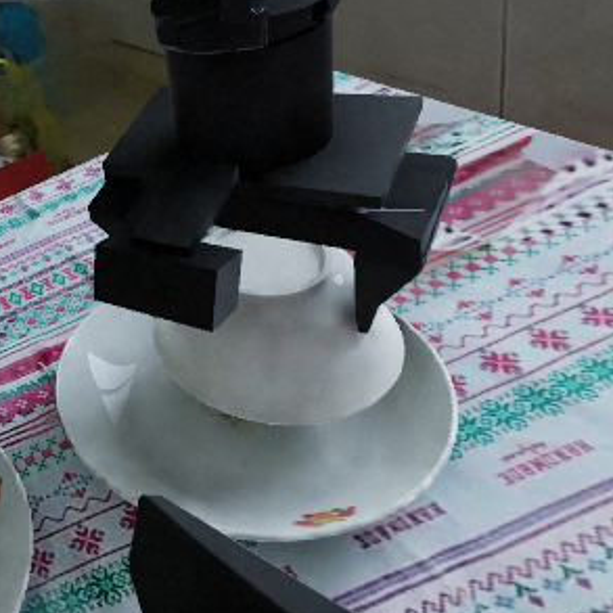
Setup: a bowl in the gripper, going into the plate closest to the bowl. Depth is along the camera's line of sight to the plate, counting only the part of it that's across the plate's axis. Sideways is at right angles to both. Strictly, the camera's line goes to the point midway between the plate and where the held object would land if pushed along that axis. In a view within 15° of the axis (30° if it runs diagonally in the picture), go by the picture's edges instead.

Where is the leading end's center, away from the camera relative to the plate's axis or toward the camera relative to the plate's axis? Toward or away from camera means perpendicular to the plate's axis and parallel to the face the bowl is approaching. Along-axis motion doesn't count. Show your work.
Leading end at (268, 335), plate at (229, 375)
Gap along the axis ≈ 6.0 mm
Pushed straight in, it lands at (269, 343)
Its miss has a component of 31.5 px away from the camera
Scale that way ≈ 1.45 px/mm
Offset = 31.5 / 1.45 = 21.7 mm
Answer: Away
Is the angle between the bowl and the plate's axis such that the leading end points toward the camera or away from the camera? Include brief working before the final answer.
Leading end at (268, 335)
50 mm back along its center line: (264, 265)
If it were straight, that would be at (258, 261)
The difference has a component of 4.5 px toward the camera
At about 1.34 px/mm, that's 4.5 / 1.34 = 3.4 mm
Its upper end leans asin(3.4 / 50) = 4° that way, so its leading end points away from the camera
Answer: Away
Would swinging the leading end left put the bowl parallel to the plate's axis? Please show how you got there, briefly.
Leading end at (268, 335)
50 mm back along its center line: (264, 265)
If it were straight, that would be at (258, 261)
The difference has a component of 5.0 px right
At about 2.37 px/mm, that's 5.0 / 2.37 = 2.1 mm
Its upper end leans asin(2.1 / 50) = 2° that way, so its leading end points left
Answer: No
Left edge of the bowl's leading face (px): (153, 336)
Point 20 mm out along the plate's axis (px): (224, 347)
